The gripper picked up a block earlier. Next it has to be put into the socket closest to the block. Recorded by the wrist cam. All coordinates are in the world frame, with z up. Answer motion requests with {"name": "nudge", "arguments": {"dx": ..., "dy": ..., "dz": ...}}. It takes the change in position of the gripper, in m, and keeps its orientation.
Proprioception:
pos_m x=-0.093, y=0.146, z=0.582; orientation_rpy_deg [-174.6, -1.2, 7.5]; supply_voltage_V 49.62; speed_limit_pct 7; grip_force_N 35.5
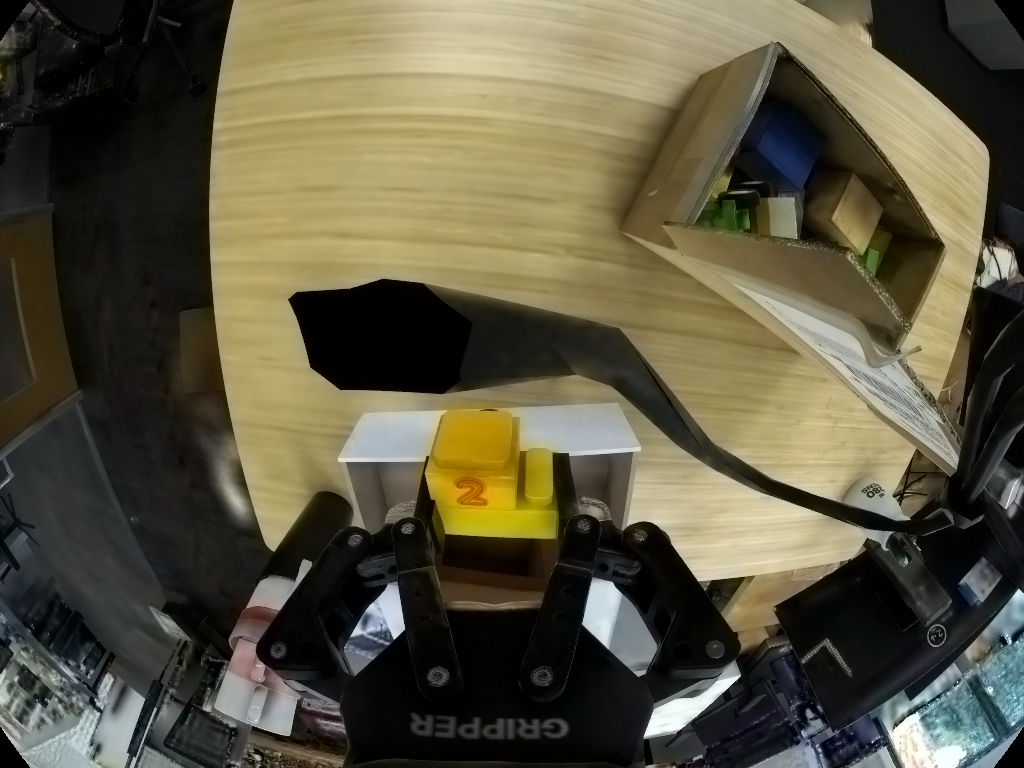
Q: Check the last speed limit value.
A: 7%
